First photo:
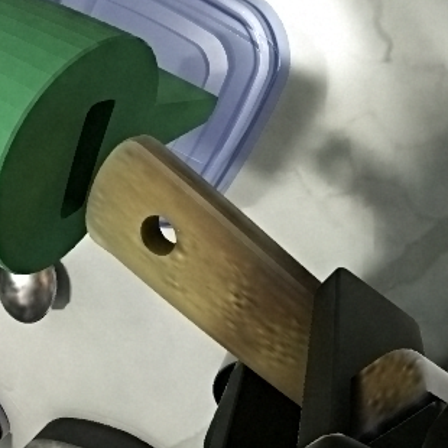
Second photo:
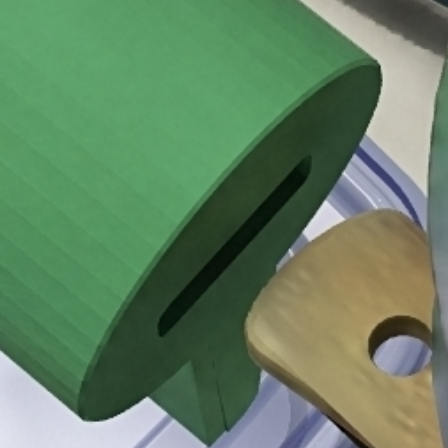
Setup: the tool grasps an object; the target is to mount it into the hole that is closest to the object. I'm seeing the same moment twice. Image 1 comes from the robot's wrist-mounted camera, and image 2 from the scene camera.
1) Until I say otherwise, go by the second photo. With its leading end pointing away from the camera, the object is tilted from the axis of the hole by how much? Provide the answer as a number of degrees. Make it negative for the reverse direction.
+8
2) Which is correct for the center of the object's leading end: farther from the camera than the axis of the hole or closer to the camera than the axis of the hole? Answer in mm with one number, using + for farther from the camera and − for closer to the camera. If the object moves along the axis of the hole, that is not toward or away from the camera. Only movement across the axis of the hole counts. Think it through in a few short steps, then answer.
The second photo: leading end at (297, 257), hole at (235, 245)
The first photo: leading end at (102, 174), hole at (85, 161)
Let g be the gap along the axis, d the offset away from the second photo's camera, and s the offset downward in the second photo
s ≈ -3.9 mm
In the second photo it looks 7.2 mm out along the axis: 0.98 g + 0.21 d = 7.2
In the first photo it looks 0.7 mm across the axis (down is positive): -0.71 d + 0.71 s = 0.7
Solving: g = 8.4 mm, d = -4.9 mm
Answer: -4.9
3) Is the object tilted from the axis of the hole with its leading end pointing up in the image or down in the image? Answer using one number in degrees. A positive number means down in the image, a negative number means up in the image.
-5
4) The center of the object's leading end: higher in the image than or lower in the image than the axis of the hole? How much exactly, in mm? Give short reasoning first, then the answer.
Leading end at (297, 257), hole at (235, 245)
Gap along the axis ≈ 8.4 mm
Pushed straight in, it lands at (248, 217)
Its miss has a component of 30.1 px up in the image
Scale that way ≈ 7.7 px/mm
Offset = 30.1 / 7.7 = 3.9 mm
Answer: 3.9 mm higher
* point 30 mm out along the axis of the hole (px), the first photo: (192, 223)
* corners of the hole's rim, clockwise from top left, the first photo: (90, 104), (117, 97), (83, 207), (58, 223)
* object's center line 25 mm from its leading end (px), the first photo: (188, 249)
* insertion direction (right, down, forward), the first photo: [-0.86, -0.49, -0.13]
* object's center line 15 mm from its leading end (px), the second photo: (377, 336)
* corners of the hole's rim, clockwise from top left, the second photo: (312, 148), (310, 176), (159, 341), (157, 317)
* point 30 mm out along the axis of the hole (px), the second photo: (412, 389)
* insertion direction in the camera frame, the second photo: [-0.75, -0.62, 0.24]
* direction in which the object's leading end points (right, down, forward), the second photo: [-0.64, -0.66, 0.38]
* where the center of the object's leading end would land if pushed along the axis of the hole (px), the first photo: (73, 157)
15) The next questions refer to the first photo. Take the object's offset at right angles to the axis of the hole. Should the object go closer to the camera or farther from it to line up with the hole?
Farther
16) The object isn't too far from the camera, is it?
No, it isn't.
